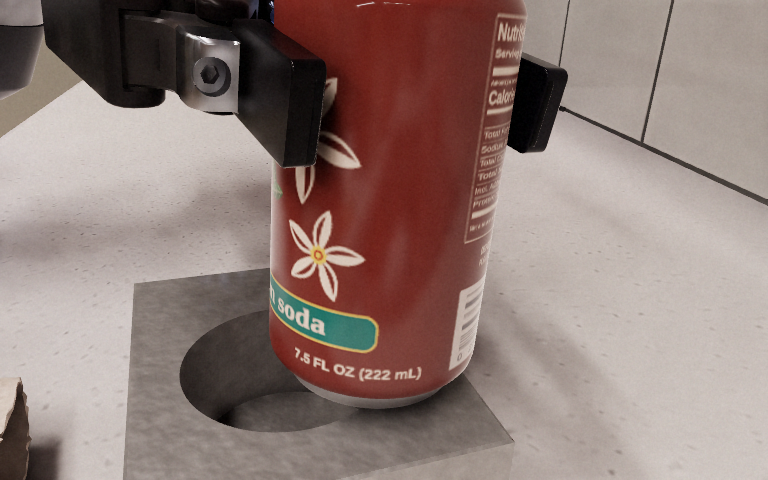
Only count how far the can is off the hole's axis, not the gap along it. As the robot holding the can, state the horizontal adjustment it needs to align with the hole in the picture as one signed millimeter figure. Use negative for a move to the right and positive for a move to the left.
+23.9 mm

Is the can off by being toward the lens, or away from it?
Toward the lens, 2.4 mm.

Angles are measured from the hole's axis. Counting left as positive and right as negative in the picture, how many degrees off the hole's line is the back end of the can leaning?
-3°

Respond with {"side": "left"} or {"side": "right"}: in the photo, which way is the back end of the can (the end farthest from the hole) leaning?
{"side": "right"}

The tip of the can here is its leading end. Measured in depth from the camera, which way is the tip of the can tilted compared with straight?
Toward the camera
